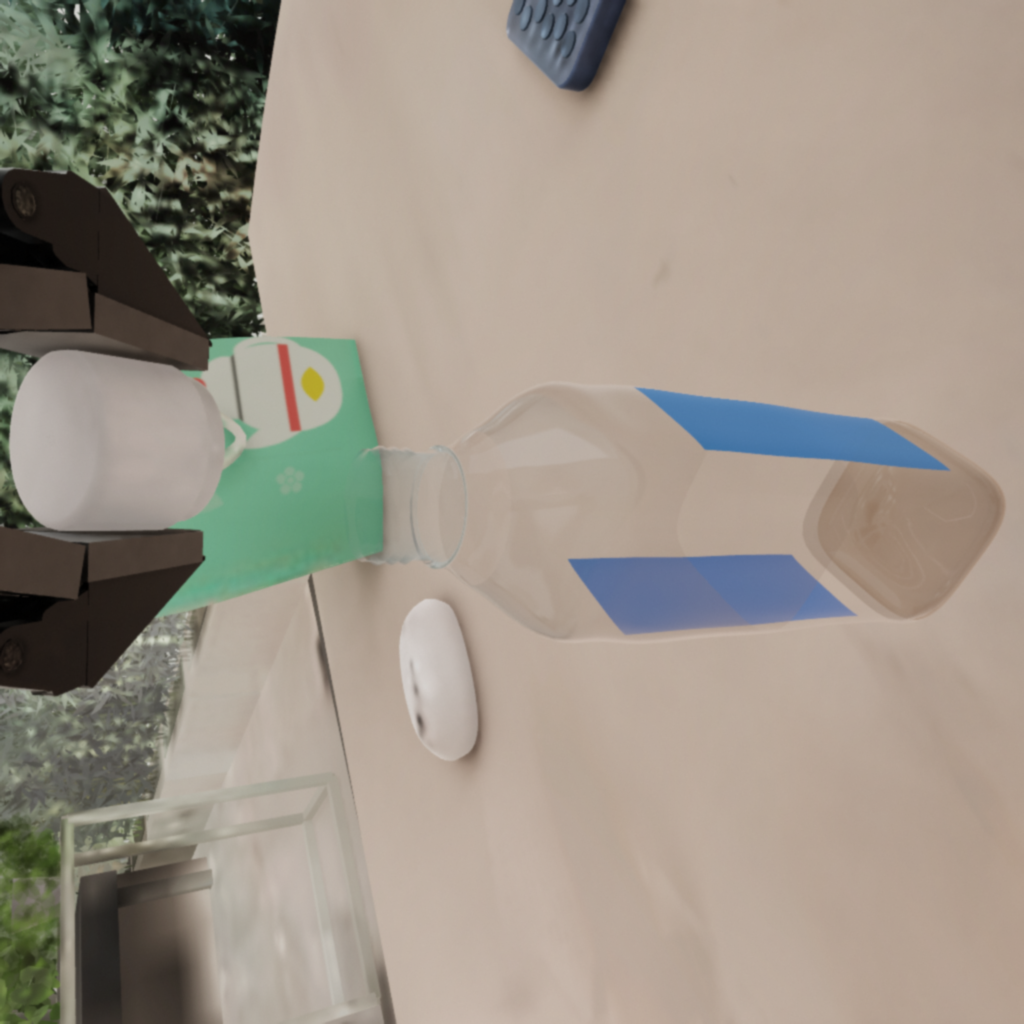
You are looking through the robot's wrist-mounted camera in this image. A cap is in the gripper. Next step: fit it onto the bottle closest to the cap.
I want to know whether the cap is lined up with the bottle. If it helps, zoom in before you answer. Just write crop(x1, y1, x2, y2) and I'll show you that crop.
crop(0, 200, 540, 740)
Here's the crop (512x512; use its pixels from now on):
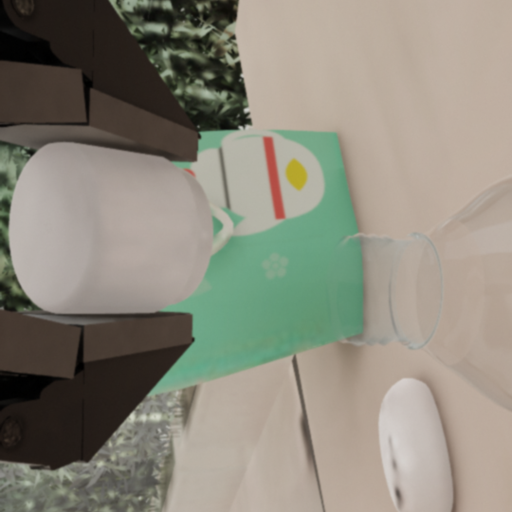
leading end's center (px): (169,235)
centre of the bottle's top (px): (352,289)
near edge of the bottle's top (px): (374,292)
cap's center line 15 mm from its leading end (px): (99,230)
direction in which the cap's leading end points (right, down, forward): [0.54, 0.00, 0.84]
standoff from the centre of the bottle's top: 40 mm
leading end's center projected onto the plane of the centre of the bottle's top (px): (352,246)
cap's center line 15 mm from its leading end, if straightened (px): (88,231)
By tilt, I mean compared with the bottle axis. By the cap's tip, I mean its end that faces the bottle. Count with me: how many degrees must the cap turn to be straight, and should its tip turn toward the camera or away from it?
27 degrees, toward the camera.
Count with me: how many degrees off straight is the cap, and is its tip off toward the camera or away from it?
27 degrees, away from the camera.
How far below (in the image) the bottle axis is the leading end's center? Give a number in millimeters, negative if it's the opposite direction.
-10
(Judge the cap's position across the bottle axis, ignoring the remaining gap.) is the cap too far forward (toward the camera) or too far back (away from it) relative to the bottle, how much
too far back, 1 mm
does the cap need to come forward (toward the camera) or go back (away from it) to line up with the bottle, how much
forward, 1 mm
